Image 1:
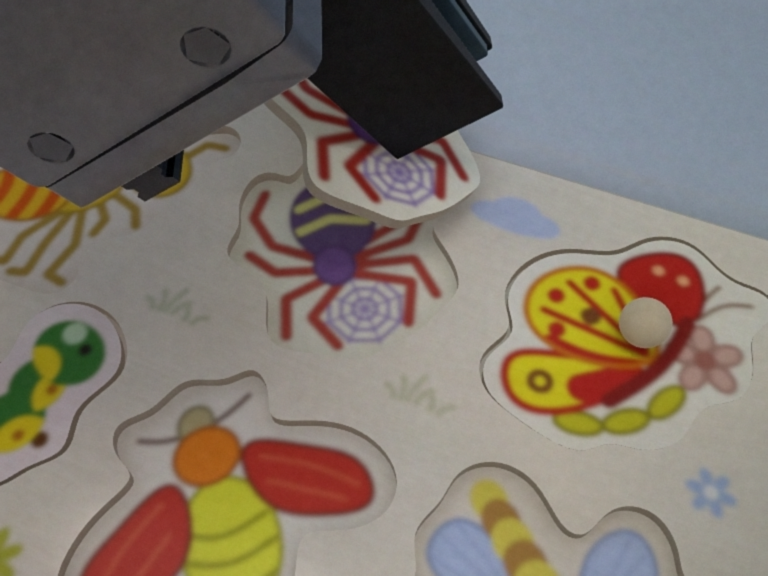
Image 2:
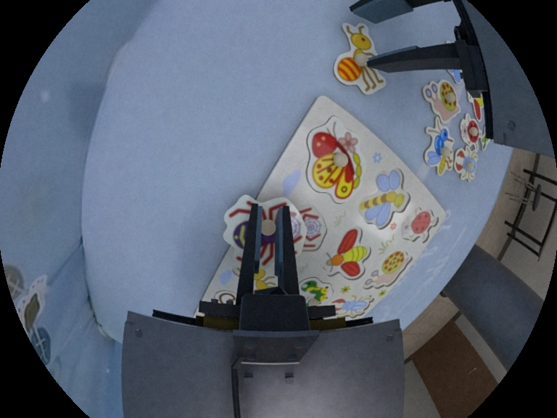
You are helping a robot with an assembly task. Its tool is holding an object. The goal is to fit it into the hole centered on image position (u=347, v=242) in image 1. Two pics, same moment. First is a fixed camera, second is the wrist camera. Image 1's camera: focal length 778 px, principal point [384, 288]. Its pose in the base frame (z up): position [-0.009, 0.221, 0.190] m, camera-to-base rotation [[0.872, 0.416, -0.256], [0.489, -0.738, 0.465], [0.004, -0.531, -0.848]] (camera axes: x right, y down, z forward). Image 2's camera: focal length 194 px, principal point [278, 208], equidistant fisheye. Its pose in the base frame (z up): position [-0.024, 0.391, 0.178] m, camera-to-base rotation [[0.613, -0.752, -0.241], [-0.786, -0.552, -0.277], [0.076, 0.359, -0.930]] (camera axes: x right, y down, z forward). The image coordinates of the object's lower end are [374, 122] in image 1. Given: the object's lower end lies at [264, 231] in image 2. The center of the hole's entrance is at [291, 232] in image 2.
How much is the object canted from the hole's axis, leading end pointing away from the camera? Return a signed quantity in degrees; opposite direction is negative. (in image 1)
-1
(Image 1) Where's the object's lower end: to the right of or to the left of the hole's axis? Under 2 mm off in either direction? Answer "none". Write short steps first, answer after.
Leading end at [374, 122], hole at [347, 242]
Gap along the axis ≈ 18.0 mm
Pushed straight in, it lands at [374, 167]
Its miss has a component of 29.4 px to the right
Scale that way ≈ 3.64 px/mm
Offset = 29.4 / 3.64 = 8.1 mm
Answer: right
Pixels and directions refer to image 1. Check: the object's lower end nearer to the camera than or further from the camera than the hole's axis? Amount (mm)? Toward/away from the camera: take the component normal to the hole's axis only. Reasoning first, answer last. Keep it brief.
Image 1: leading end at [374, 122], hole at [347, 242]
Image 2: leading end at [264, 231], hole at [291, 232]
Let g be the gap along the axis, d the offset away from image 1's camera, and s the offset to the right in image 1
s ≈ 8.1 mm
In image 1 it looks 31.2 mm out along the axis: 0.58 g + 0.81 d - 0.03 s = 31.2
In image 2 it looks -6.3 mm out along the axis: 0.49 g - 0.33 d - 0.81 s = -6.3
Solving: g = 18.0 mm, d = 25.9 mm
Answer: 25.9 mm further
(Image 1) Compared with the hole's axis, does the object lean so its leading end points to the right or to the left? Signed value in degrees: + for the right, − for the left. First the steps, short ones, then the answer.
Leading end at [374, 122]
10 mm back along its center line: [389, 95]
If it were straight, that would be at [373, 94]
The difference has a component of 15.3 px to the right
At about 3.94 px/mm, that's 15.3 / 3.94 = 3.9 mm
Its back end leans asin(3.9 / 10) = 23° that way, so its leading end points to the left
Answer: -23
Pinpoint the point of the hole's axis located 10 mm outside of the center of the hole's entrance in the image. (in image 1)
[346, 219]
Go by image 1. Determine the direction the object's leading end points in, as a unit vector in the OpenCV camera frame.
[-0.39, 0.51, 0.76]
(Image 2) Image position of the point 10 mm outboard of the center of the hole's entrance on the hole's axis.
[292, 237]
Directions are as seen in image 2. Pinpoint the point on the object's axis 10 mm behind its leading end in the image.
[264, 232]
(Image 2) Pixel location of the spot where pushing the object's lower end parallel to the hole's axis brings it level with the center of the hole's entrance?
[264, 222]
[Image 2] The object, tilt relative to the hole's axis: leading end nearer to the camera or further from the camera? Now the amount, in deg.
22° further
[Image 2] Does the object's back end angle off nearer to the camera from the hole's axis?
yes
